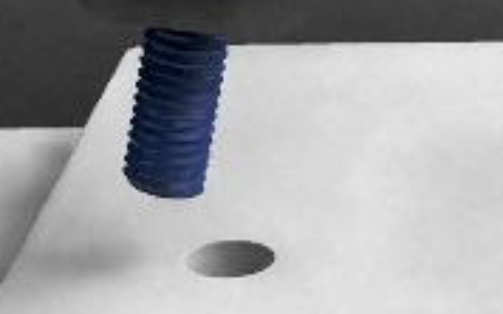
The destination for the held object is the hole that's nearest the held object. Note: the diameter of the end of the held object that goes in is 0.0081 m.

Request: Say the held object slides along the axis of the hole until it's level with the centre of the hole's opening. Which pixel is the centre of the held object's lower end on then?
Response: (168, 257)
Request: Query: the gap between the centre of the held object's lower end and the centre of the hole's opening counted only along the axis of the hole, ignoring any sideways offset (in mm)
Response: 8
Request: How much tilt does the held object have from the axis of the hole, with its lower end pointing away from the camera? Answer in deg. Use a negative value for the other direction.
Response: 3
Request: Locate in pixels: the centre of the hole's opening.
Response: (228, 257)
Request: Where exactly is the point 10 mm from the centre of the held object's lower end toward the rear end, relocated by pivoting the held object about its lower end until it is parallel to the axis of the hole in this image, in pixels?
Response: (155, 84)
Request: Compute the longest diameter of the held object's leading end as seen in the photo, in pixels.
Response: 83
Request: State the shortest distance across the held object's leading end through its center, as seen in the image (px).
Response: 33
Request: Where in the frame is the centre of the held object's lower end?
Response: (163, 182)
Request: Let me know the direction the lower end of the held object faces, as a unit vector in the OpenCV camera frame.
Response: [-0.19, 0.88, 0.44]
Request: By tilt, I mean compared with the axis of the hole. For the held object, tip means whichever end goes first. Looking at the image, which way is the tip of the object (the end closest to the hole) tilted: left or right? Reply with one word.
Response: left
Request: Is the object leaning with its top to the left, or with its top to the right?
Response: Top to the right
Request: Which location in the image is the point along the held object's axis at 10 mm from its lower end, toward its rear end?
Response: (178, 87)
